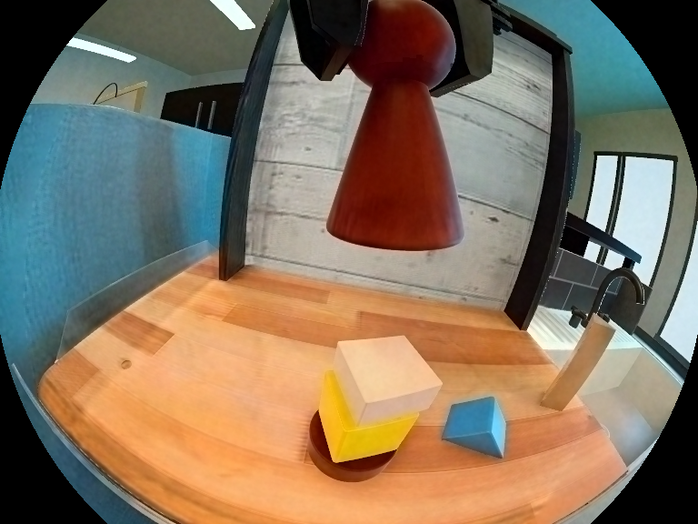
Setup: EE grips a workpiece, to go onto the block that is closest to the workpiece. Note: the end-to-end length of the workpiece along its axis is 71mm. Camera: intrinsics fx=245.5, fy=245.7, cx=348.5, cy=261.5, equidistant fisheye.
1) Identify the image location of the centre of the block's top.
[389, 362]

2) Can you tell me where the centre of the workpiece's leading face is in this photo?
[395, 230]

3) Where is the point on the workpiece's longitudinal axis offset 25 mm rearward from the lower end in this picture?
[398, 141]

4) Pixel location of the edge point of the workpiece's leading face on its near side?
[385, 251]

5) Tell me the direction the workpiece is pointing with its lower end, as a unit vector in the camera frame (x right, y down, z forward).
[-0.01, 0.93, 0.36]

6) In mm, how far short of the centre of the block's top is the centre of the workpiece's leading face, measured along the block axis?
42.4 mm

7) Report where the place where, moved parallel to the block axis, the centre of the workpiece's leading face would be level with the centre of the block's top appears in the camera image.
[366, 347]

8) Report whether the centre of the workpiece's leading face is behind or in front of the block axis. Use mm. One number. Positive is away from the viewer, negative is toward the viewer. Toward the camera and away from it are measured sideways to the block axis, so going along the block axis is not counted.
4.4

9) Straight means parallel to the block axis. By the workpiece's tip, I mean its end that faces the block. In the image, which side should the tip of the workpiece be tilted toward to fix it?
Left

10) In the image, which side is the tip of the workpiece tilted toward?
Right

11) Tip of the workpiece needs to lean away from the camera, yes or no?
No
